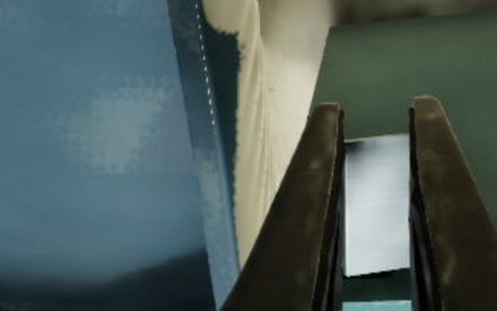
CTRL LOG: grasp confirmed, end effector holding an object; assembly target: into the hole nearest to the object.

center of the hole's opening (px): (354,257)
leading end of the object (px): (379,253)
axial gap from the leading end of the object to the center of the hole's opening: 0.31 cm
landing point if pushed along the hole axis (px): (382,267)
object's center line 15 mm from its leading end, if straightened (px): (363,186)
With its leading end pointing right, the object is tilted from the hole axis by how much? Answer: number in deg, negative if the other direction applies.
-10
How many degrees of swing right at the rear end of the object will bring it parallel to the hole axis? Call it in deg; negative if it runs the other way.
-10
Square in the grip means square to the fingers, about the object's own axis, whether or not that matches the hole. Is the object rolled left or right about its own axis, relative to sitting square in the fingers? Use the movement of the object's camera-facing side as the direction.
right
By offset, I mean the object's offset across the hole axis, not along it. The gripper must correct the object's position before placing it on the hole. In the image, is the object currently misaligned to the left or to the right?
To the right
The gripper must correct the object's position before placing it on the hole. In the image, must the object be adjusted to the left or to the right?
To the left
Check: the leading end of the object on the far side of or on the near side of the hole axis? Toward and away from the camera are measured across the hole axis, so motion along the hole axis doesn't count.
near side
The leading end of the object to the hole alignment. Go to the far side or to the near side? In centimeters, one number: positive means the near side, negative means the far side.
-0.35
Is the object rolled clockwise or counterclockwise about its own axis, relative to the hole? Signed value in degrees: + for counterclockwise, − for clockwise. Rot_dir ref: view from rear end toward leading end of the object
14
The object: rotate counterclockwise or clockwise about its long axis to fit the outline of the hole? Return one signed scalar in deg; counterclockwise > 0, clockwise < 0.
-14
